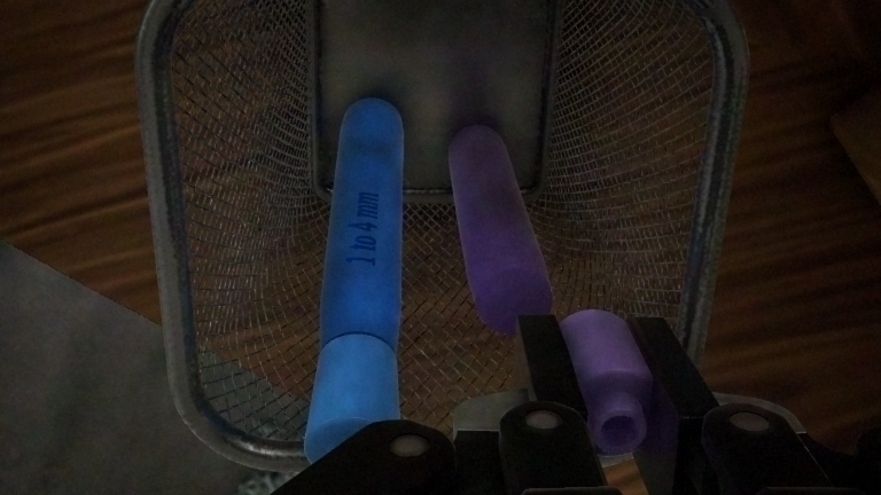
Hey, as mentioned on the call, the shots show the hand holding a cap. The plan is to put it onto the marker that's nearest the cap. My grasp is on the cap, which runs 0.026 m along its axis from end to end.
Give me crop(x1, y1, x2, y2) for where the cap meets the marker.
crop(410, 125, 780, 495)
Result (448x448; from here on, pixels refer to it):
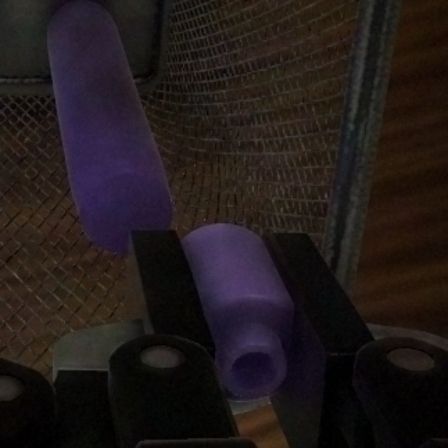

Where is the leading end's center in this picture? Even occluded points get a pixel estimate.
(218, 266)

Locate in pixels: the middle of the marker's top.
(126, 214)

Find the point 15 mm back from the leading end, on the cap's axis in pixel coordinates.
(236, 323)

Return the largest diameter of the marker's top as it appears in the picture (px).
94

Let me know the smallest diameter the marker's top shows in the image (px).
82

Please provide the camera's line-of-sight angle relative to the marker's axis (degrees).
29

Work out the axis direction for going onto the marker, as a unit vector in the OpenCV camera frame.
[-0.03, -0.43, 0.90]

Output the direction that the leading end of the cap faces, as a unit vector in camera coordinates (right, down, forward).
[-0.02, -0.44, 0.90]

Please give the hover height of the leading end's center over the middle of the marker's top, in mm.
18.1

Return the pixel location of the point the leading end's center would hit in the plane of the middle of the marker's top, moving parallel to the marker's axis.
(199, 209)

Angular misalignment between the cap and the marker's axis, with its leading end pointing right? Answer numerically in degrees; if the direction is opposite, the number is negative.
0

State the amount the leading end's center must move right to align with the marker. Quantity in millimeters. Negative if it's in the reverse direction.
-11.8

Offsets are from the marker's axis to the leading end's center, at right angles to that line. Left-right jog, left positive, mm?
11.8 mm
